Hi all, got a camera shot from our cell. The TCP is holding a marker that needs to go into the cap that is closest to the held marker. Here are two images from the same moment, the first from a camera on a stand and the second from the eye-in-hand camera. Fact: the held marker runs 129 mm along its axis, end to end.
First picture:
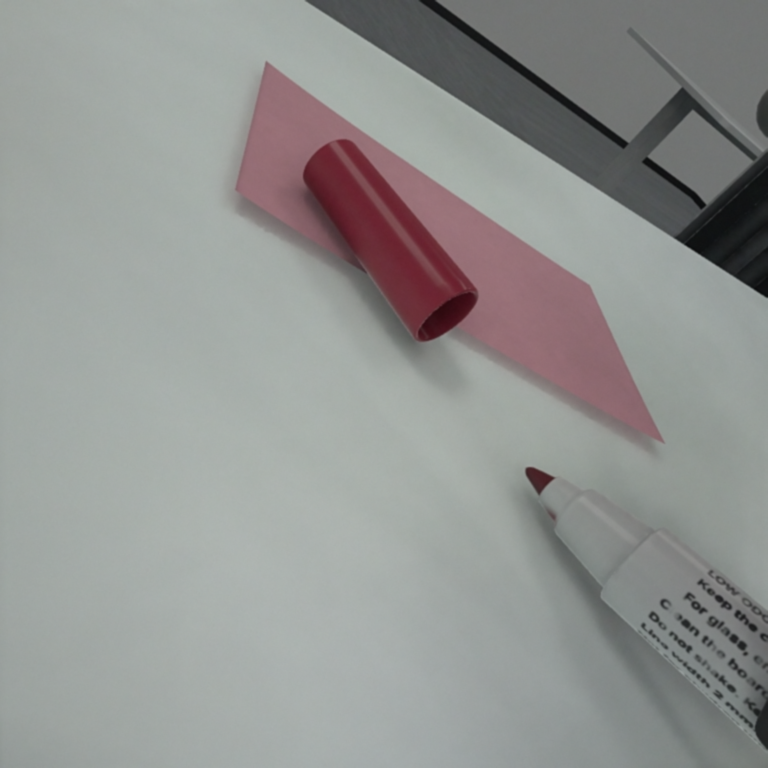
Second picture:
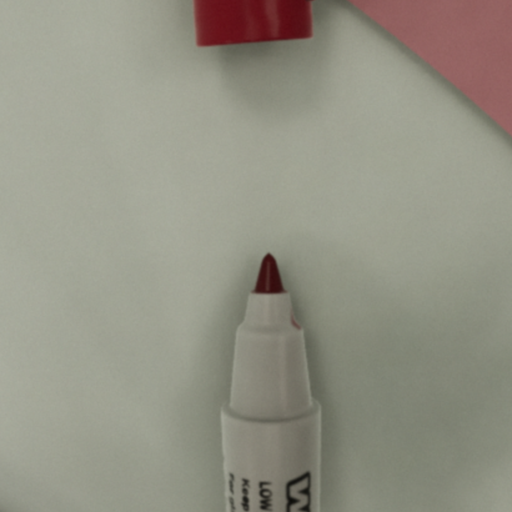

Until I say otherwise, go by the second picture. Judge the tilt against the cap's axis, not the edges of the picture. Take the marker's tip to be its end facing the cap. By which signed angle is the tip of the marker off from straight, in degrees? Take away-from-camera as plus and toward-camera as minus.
+14.9°
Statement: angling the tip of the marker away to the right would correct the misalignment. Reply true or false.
false
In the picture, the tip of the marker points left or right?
right
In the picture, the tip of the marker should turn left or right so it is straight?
left
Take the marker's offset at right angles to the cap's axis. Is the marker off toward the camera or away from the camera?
away from the camera
